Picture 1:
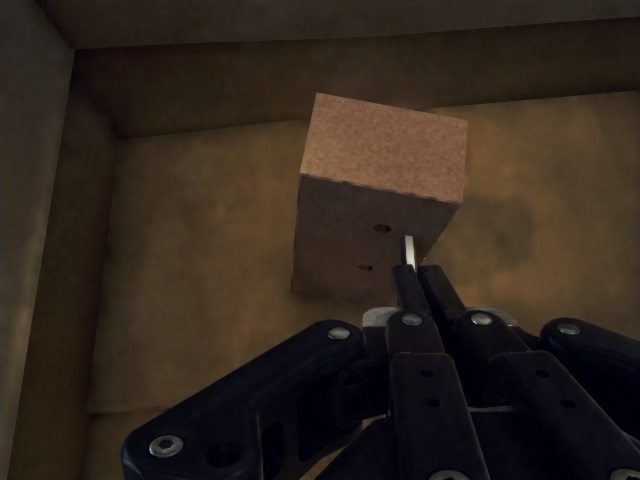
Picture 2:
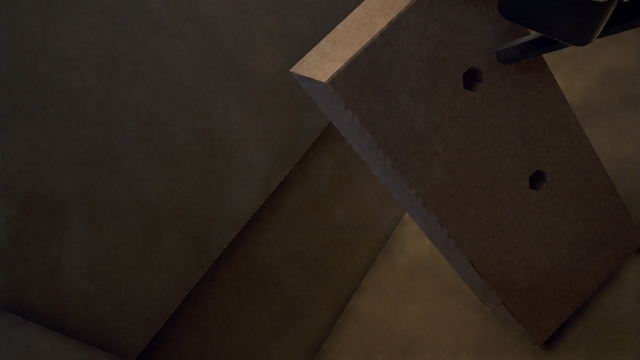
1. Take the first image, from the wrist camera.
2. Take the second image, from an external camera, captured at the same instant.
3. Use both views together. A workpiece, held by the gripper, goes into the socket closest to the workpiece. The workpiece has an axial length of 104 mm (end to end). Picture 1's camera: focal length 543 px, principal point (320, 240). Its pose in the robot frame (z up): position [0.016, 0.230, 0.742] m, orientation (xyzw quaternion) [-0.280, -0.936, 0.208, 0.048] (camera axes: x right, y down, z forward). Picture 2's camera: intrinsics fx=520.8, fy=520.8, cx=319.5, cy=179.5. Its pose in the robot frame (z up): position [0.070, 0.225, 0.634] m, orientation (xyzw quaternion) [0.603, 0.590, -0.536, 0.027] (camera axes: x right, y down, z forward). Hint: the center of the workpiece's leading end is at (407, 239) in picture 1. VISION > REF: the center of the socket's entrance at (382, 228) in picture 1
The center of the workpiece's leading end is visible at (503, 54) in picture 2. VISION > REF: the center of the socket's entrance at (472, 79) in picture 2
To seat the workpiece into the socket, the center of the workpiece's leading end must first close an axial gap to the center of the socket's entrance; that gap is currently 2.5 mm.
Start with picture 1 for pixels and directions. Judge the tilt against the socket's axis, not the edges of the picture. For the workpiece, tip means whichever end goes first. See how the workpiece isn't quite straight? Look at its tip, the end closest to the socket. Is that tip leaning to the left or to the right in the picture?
Left
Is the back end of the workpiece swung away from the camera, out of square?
No
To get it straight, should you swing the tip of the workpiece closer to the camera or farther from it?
closer
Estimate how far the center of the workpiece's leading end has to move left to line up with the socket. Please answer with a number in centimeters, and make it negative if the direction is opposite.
0.94
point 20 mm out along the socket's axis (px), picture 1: (375, 279)
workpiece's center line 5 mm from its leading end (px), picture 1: (408, 250)
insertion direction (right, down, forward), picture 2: [-0.32, -0.28, 0.91]
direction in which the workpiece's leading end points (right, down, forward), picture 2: [-0.25, -0.05, 0.97]
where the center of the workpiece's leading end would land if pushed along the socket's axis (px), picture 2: (497, 54)
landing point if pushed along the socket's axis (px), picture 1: (408, 232)
